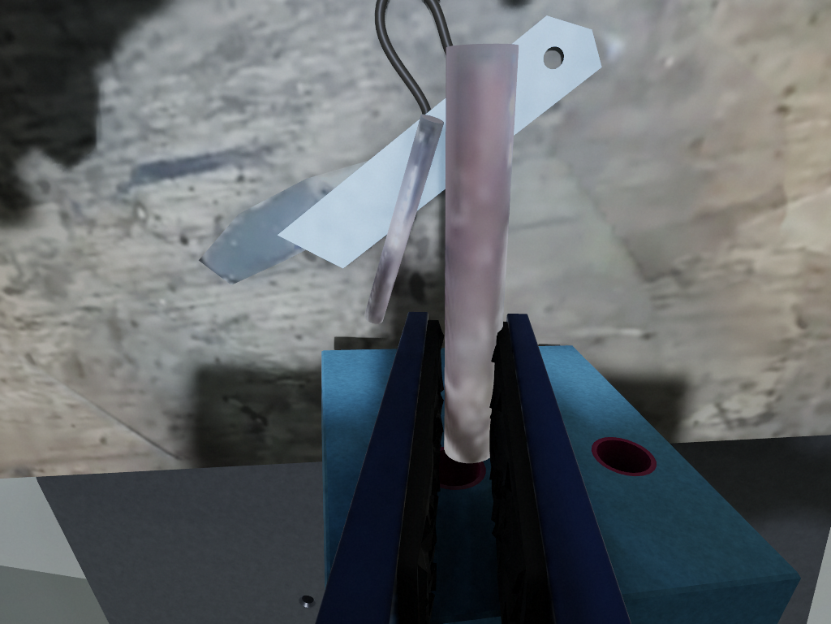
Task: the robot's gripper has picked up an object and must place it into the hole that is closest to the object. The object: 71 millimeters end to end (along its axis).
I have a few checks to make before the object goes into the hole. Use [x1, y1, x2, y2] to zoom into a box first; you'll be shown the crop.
[340, 260, 590, 510]
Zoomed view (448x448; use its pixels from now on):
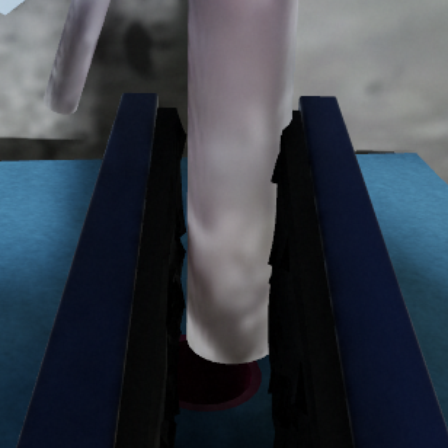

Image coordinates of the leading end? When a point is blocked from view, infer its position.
(233, 336)

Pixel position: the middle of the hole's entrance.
(201, 371)

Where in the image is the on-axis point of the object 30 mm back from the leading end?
(240, 88)

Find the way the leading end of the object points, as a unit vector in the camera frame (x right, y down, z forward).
[0.02, 0.91, 0.40]

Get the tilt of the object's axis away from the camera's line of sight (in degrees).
51°

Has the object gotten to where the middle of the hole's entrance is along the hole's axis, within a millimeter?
No

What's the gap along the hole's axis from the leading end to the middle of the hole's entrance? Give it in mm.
5.4 mm

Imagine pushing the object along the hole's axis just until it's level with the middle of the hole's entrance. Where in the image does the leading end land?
(227, 375)

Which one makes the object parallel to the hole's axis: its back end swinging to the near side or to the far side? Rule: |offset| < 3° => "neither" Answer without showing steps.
neither

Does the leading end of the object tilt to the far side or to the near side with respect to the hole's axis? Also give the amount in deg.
Far side, 1°
